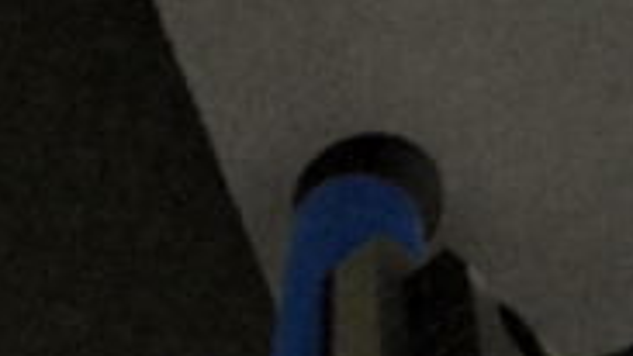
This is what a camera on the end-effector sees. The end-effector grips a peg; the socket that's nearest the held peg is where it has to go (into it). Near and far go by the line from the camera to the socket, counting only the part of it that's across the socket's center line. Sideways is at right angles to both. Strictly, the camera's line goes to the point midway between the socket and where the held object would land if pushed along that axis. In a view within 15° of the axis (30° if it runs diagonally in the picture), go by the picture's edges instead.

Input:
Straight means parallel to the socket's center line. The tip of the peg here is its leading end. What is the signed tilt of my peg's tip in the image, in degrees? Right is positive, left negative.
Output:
12°
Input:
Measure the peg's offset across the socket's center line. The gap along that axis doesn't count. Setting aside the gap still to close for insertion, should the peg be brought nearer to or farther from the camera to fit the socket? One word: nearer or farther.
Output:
farther
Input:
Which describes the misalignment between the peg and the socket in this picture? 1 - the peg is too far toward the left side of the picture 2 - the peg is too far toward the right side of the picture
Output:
1
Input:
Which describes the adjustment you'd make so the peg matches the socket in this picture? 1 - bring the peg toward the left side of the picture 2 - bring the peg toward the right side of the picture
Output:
2
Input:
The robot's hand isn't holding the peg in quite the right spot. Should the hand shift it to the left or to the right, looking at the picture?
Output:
It should shift it to the right.
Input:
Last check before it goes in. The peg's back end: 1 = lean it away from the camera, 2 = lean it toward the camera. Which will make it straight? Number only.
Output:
1
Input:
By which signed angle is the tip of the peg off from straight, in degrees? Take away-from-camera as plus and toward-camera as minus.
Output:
+5°
